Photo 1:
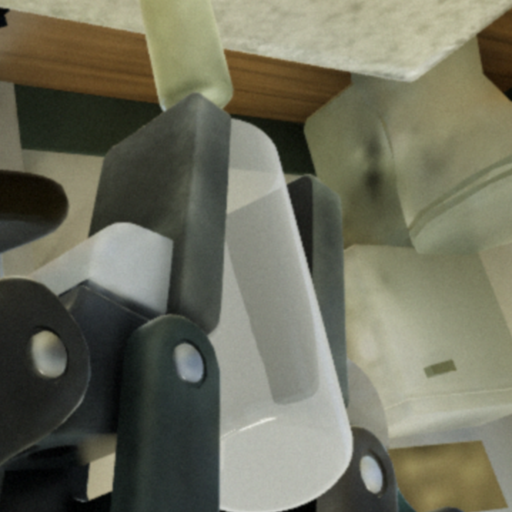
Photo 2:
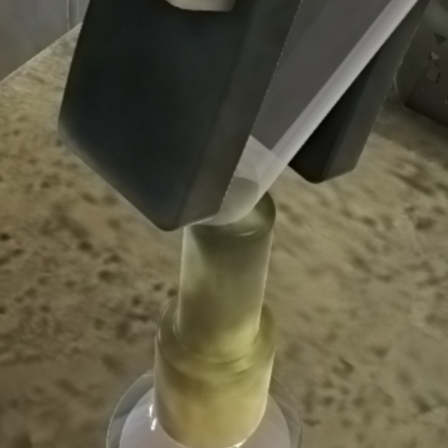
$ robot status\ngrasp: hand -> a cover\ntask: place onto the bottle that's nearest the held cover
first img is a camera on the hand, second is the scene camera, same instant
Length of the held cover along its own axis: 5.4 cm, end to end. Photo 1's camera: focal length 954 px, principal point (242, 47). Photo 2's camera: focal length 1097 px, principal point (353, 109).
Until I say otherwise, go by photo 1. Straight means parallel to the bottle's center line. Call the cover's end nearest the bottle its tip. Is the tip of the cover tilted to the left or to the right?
The tip is tilted to the right.
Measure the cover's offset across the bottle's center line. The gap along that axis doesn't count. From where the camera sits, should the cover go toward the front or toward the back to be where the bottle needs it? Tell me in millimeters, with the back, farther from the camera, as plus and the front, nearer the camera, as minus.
-6.4 mm
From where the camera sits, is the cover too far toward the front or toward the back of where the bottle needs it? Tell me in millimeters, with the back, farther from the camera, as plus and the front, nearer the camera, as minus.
+6.4 mm
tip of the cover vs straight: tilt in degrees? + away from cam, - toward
+26°
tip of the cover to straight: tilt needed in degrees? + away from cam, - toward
-26°
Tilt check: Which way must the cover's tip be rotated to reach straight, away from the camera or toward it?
The tip must be rotated 26° toward the camera.
